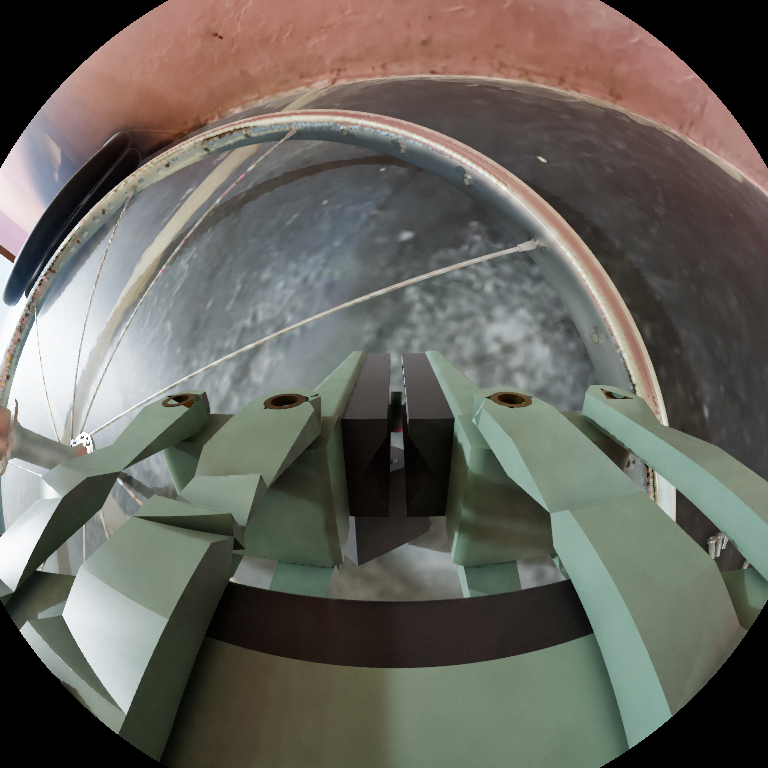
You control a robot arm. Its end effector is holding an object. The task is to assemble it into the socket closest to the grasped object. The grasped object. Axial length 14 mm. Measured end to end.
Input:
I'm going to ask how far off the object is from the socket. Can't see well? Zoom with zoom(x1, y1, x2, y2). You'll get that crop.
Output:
zoom(330, 390, 430, 490)
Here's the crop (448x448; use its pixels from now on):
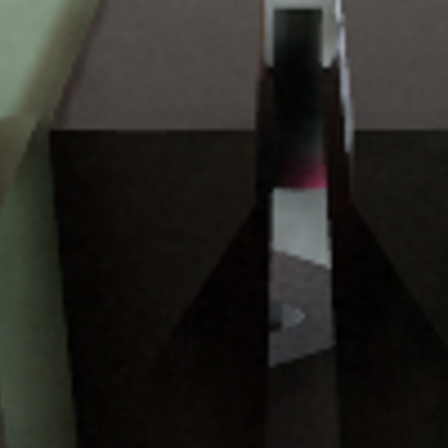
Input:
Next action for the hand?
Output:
Tilt the object's back end 7° toward the viewer, pivoting on its leading end. Move the object 3.3 mm to the left and 6.7 mm toward the viewer. Then push it straight in.
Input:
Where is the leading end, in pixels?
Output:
x=296, y=188
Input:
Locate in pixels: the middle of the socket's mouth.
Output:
x=253, y=316
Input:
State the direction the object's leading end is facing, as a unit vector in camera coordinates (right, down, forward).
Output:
[0.00, 1.00, -0.02]
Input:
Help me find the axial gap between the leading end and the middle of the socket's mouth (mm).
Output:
7.7 mm
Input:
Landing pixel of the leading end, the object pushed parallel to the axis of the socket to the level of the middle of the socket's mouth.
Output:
x=297, y=285
